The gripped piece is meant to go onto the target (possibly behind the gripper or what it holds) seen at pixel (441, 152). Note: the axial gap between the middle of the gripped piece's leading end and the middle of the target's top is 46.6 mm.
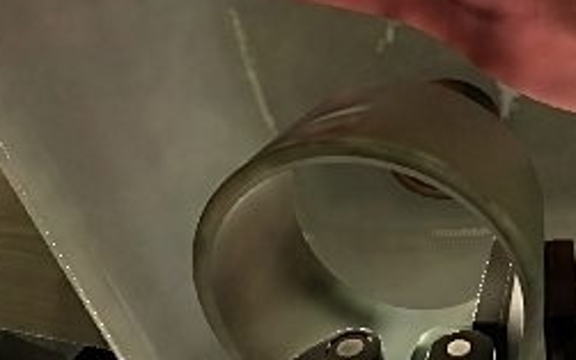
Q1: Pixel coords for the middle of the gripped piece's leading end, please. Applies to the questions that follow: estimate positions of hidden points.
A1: (409, 213)
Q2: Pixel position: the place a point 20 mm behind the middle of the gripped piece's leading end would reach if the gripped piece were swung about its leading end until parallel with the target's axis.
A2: (398, 252)
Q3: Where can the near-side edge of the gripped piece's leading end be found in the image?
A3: (443, 85)
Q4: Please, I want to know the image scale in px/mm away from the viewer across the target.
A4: 2.3
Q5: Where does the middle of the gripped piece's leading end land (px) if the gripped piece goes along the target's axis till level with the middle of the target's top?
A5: (429, 148)
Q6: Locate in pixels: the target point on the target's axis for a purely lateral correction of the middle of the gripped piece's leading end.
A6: (425, 217)
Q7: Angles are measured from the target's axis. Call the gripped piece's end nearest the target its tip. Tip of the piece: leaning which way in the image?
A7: Right
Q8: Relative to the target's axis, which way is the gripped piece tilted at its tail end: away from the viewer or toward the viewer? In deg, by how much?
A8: toward, 1.6 degrees
